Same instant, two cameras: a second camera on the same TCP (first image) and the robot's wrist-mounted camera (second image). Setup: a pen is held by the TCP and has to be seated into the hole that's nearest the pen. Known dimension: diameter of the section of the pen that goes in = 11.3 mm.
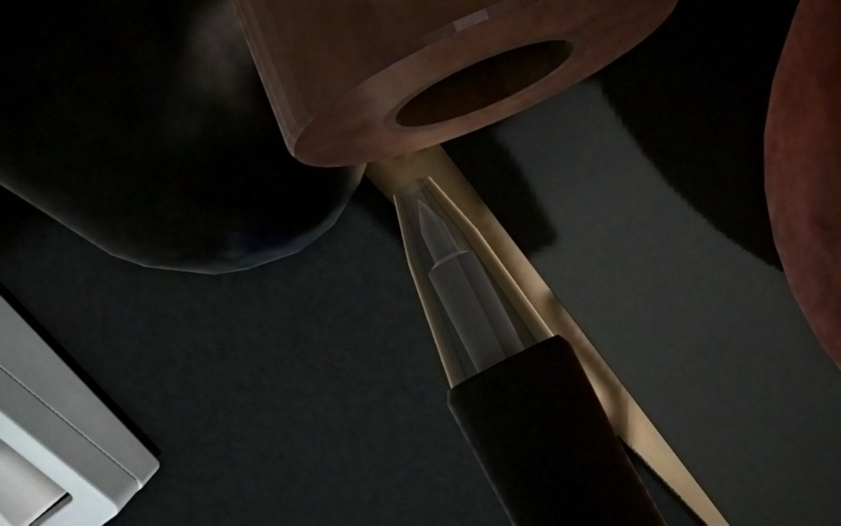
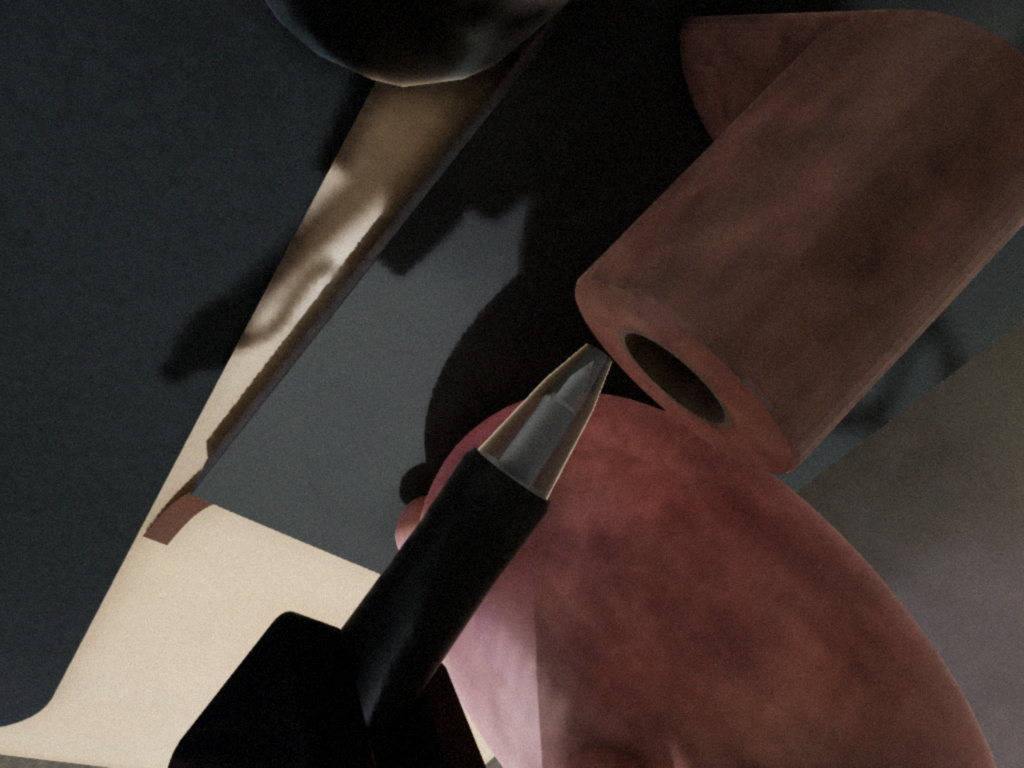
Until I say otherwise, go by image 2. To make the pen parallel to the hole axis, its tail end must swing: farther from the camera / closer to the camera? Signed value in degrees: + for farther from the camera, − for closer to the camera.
-1
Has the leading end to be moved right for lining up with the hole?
yes
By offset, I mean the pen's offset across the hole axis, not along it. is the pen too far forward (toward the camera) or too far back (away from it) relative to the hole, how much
too far forward, 5 mm
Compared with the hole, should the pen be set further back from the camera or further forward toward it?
Further back
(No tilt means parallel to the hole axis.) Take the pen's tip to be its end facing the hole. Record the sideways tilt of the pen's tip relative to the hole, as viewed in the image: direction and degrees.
Left, 9°
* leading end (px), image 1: (412, 187)
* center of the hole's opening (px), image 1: (483, 86)
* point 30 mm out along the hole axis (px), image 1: (623, 433)
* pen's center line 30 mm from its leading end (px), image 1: (577, 509)
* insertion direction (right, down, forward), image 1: [-0.36, -0.93, 0.07]
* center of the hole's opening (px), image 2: (672, 378)
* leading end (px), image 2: (598, 352)
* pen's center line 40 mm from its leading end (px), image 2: (390, 644)
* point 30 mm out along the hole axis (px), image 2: (499, 558)
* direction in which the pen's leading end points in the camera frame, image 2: [0.58, -0.81, 0.05]
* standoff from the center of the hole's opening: 5 mm
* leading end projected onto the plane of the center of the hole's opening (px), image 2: (628, 323)
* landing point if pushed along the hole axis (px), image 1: (391, 135)
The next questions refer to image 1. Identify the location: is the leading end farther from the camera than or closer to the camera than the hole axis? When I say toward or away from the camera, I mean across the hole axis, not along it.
farther
